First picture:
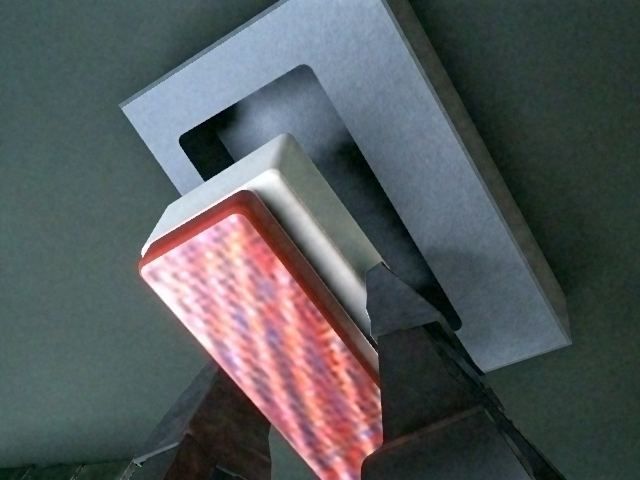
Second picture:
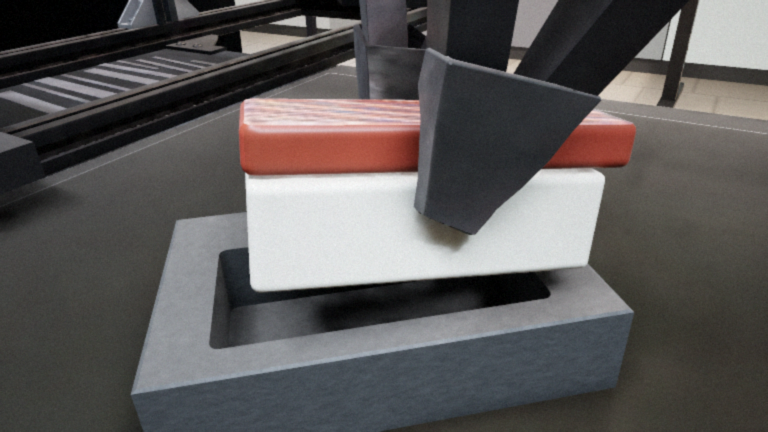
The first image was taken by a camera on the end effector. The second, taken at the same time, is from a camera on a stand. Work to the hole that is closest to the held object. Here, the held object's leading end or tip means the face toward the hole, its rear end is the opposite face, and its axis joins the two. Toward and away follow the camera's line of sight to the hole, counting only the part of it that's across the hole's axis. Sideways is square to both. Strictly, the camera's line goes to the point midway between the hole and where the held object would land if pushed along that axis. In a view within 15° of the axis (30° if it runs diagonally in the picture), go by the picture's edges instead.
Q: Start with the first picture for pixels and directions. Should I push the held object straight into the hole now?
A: Not yet. Tilt the held object's rear end 8° to the left, pivoting on its leading end. Roll it 2° clockwise, as seen from its rear end. Shift the held object 3.8 mm to the left and 7.8 mm toward the viewer. Then guide it straight in.
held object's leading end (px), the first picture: [317, 285]
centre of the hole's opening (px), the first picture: [322, 234]
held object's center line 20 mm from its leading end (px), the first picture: [308, 338]
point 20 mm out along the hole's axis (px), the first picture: [302, 277]
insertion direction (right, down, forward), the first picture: [0.22, -0.45, 0.86]
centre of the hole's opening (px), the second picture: [373, 272]
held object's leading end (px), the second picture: [409, 245]
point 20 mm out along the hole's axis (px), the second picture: [370, 196]
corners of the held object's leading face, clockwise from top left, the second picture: [247, 223], [516, 210], [590, 270], [250, 296]
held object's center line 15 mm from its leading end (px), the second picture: [414, 181]
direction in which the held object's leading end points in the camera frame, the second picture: [-0.05, 0.92, 0.38]
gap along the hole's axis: 8.7 mm
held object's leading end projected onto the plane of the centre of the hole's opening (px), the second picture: [409, 277]
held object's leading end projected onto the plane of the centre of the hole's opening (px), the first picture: [325, 266]
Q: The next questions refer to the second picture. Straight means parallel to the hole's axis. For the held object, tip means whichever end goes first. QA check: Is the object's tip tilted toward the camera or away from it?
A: The tip is tilted 7° toward the camera.
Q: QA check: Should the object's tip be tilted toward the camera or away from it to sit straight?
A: The tip should be tilted 7° away from the camera.
